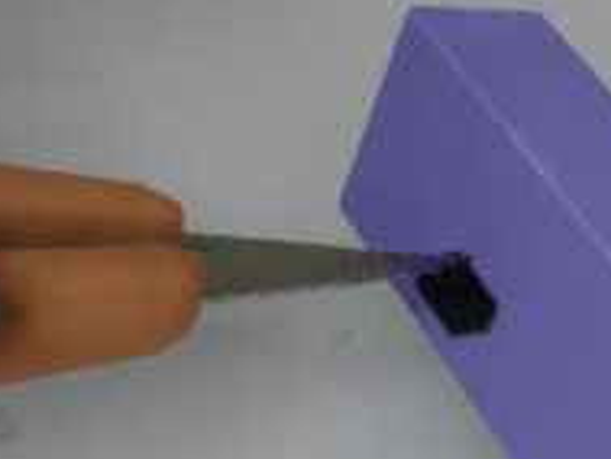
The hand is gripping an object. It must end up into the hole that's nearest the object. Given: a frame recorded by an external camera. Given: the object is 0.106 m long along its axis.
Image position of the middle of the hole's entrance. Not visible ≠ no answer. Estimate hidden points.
[455, 294]
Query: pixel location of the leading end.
[470, 263]
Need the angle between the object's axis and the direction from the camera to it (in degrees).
60 degrees
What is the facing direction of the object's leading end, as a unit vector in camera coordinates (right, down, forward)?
[0.78, -0.01, 0.62]
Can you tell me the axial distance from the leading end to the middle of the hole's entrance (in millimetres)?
1.7 mm
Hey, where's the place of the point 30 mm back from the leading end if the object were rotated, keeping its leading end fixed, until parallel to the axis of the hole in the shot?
[156, 292]
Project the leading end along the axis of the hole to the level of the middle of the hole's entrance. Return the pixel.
[485, 262]
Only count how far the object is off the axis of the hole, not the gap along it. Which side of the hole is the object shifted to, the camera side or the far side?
The camera side, 5.6 mm.
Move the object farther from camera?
Yes
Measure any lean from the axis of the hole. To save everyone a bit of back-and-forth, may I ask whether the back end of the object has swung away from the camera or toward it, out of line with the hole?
Away
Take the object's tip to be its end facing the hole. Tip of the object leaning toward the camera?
Yes
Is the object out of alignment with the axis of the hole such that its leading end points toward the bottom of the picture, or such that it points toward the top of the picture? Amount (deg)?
Down, 4 degrees
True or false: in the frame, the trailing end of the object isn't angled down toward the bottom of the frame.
True
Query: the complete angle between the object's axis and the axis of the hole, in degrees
6 degrees
